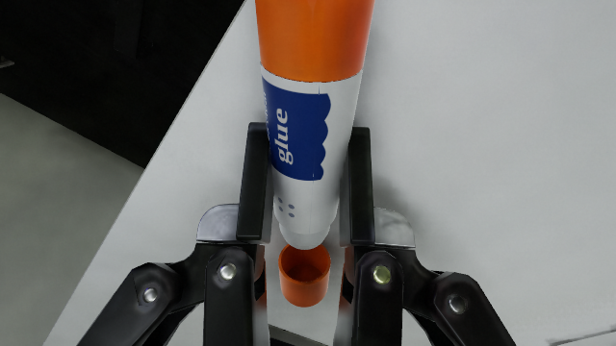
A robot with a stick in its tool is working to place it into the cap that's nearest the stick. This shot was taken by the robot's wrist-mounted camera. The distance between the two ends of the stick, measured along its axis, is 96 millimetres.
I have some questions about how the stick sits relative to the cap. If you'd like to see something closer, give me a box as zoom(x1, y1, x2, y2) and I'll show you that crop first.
zoom(140, 20, 420, 300)
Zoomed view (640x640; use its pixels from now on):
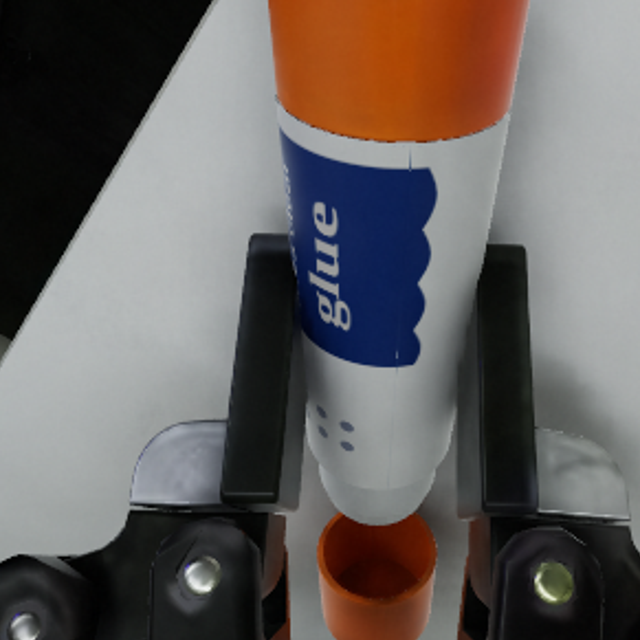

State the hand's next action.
Tilt the stick's rear end 7° away from the viewer, pivoting on its leading end. Move the stick 2.8 mm toward the viewer. Then guide it straight in.
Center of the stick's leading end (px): (376,479)
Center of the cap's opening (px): (377,547)
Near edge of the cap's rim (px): (376,598)
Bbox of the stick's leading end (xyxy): [326, 439, 426, 525]
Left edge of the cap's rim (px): (323,547)
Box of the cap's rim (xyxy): [323, 504, 430, 598]
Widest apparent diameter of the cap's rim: 108 px
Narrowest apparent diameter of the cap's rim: 94 px
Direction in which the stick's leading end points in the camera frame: [-0.04, 0.72, 0.69]
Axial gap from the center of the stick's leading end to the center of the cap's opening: 20.1 mm
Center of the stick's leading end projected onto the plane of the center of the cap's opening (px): (376,537)
